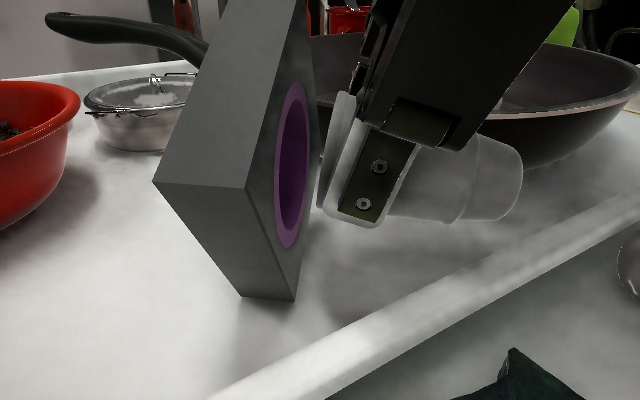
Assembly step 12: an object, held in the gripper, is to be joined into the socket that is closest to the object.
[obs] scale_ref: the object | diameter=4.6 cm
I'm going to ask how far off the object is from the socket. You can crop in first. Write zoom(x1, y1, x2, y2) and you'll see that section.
zoom(230, 0, 580, 350)
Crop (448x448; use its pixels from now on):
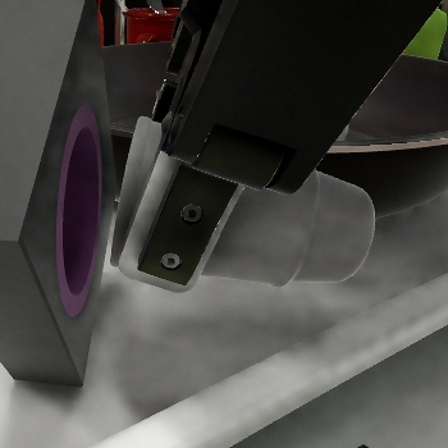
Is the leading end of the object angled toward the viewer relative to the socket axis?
Yes
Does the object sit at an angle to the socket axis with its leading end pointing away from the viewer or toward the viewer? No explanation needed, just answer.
Toward
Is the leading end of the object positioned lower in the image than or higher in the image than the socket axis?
Higher
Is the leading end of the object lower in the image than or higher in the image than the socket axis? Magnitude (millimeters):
Higher, 7 mm
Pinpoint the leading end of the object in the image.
x=125, y=192
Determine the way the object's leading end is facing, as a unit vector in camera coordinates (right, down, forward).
[-0.98, -0.20, 0.05]
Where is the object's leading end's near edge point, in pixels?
x=120, y=191
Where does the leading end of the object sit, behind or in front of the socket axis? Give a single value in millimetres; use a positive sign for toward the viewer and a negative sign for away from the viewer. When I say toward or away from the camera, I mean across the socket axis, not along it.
-14
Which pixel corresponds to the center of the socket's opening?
x=83, y=212
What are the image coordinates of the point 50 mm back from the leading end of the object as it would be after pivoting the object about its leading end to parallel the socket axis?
x=295, y=202
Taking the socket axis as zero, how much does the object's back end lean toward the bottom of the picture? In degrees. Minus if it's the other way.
7
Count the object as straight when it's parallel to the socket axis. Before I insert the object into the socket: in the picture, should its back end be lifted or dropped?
Lifted
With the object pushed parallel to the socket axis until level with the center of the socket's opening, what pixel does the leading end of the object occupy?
x=93, y=190
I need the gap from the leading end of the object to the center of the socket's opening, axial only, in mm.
10 mm
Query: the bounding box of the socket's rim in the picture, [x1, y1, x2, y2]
[62, 126, 98, 295]
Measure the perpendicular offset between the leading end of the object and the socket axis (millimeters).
15 mm
